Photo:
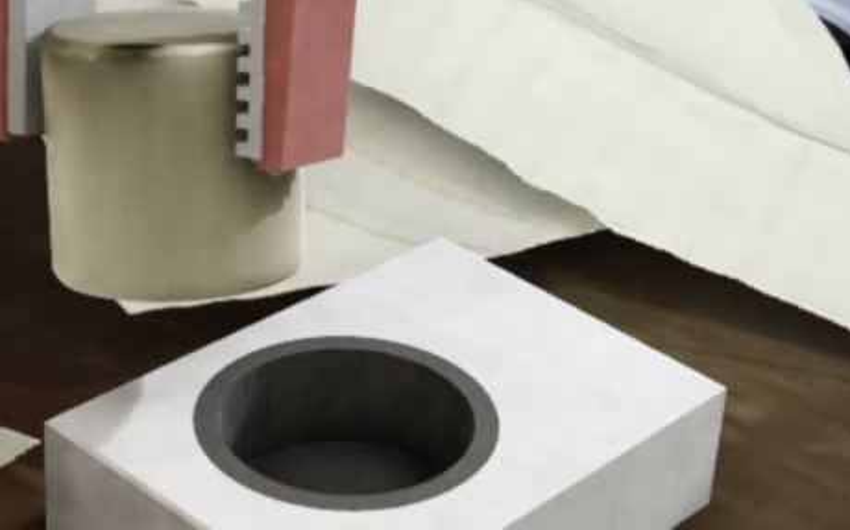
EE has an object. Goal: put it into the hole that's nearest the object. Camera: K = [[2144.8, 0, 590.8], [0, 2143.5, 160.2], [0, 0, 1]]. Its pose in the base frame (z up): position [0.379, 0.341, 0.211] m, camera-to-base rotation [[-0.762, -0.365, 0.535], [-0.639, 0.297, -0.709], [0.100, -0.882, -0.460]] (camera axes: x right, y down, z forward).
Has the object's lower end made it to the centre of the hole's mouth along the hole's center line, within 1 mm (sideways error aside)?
no
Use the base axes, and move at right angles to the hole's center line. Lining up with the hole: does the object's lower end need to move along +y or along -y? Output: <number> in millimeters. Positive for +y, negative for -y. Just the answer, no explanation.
-8
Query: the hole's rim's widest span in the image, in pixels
257 px
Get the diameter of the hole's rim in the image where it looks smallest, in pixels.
146 px
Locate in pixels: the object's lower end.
(180, 268)
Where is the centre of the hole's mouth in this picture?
(347, 418)
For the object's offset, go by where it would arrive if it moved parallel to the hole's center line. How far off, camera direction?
16 mm too far from the camera.
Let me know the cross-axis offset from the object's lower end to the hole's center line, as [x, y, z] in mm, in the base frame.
[-29.4, -7.8, 0.0]
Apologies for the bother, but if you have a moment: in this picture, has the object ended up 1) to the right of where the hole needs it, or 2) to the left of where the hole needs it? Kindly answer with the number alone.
2
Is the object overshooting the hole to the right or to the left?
left
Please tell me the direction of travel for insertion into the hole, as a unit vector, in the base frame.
[0.00, 0.00, -1.00]
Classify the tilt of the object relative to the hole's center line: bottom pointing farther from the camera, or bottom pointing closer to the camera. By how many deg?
closer, 14°
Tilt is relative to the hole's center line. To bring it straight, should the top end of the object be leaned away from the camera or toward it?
Lean it 14 degrees toward the camera.
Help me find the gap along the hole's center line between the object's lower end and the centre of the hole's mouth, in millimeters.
16 mm
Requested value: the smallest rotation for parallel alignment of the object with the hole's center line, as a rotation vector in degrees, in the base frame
[-7, -13, 0]
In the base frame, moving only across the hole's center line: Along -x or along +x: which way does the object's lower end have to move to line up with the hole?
-x
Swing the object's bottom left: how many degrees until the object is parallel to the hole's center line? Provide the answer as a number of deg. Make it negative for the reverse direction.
+4
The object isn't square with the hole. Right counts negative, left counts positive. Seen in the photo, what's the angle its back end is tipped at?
4°
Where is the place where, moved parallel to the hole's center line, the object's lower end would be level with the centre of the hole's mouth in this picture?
(179, 356)
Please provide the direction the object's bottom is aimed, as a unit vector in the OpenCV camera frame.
[-0.01, 0.97, 0.24]
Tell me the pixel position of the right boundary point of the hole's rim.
(474, 420)
